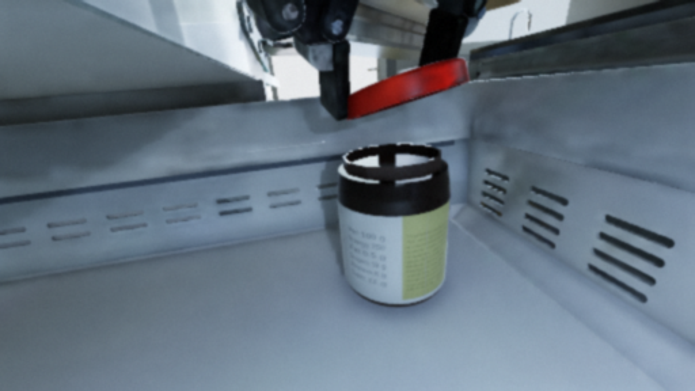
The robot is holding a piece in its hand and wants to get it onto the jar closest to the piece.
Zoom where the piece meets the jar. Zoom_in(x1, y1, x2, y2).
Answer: zoom_in(350, 0, 590, 240)
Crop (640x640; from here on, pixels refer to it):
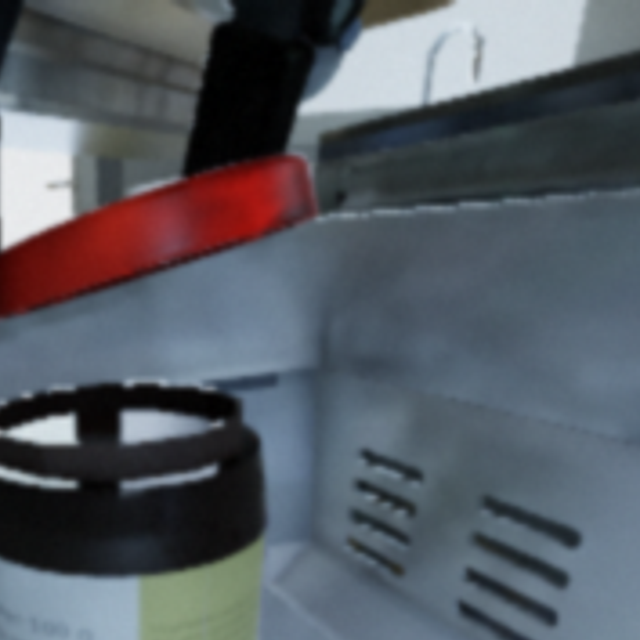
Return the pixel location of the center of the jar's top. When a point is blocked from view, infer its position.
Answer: (109, 407)
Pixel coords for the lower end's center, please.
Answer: (144, 273)
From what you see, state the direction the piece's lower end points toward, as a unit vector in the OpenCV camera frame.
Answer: [0.29, 0.93, 0.24]
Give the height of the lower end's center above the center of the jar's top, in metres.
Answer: 0.0276
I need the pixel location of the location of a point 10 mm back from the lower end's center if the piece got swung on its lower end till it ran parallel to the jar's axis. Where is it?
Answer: (144, 219)
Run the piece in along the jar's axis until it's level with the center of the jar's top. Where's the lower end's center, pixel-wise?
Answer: (144, 410)
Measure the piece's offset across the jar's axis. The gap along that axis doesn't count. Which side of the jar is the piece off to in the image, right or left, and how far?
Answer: Right, 7.5 mm
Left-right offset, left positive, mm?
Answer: -7.5 mm
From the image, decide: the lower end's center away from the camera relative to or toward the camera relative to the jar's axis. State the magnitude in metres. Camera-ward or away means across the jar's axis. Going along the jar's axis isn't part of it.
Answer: Hard to tell from this view: somewhere between 0.0150 m toward and 0.0010 m toward. A closer look or another angle would help.
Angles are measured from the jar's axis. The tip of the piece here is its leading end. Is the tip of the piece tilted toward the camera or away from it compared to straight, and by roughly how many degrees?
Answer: Toward the camera, 5°
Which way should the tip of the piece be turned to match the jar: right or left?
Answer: Left
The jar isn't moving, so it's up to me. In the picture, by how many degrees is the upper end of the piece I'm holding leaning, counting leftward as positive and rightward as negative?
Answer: 13°
